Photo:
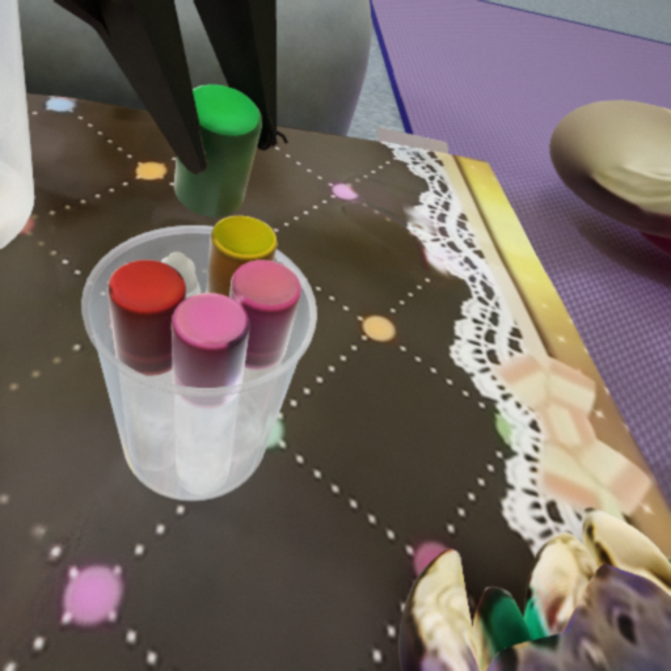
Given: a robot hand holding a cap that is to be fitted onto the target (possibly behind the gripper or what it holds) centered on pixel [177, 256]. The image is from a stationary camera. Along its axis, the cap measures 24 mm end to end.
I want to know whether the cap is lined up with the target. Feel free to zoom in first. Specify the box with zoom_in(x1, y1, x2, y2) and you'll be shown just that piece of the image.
zoom_in(60, 40, 350, 330)
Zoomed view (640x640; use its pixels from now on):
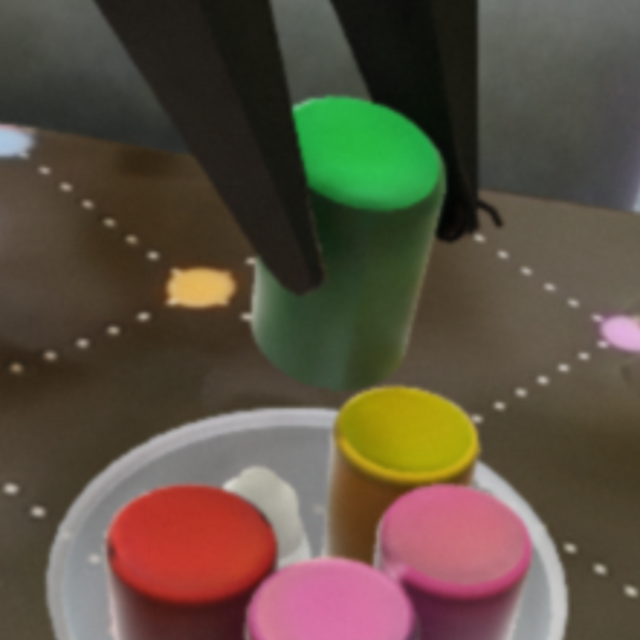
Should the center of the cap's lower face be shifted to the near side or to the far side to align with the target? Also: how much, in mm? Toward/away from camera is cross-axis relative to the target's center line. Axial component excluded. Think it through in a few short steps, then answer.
Bottom at (330, 330), target at (258, 476)
Gap along the axis ≈ 16.9 mm
Pushed straight on, it lands at (323, 449)
Its miss has a component of 30.8 px to the far side
Scale that way ≈ 5.82 px/mm
Offset = 30.8 / 5.82 = 5.3 mm
So: near side, 5.3 mm
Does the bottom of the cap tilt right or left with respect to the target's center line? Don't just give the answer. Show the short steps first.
Bottom at (330, 330)
20 mm back along its center line: (355, 182)
If it were straight, that would be at (340, 155)
The difference has a component of 15.4 px right
At about 10.88 px/mm, that's 15.4 / 10.88 = 1.4 mm
Its upper end leans asin(1.4 / 20) = 4° that way, so its bottom points left
So: left
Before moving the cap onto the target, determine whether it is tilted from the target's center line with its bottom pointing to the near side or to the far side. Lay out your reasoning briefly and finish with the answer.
If it were straight, the cap would be seen about 54° from end-on
It's seen about 44° from end-on
Its upper end leans 54 - 44 = 10° to the near side, so its bottom points to the far side
So: far side
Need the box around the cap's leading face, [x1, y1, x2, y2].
[251, 273, 406, 390]
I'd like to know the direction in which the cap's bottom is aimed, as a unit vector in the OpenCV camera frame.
[-0.31, 0.48, 0.82]
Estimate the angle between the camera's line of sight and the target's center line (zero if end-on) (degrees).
48°
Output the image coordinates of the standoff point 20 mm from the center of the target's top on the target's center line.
(259, 329)
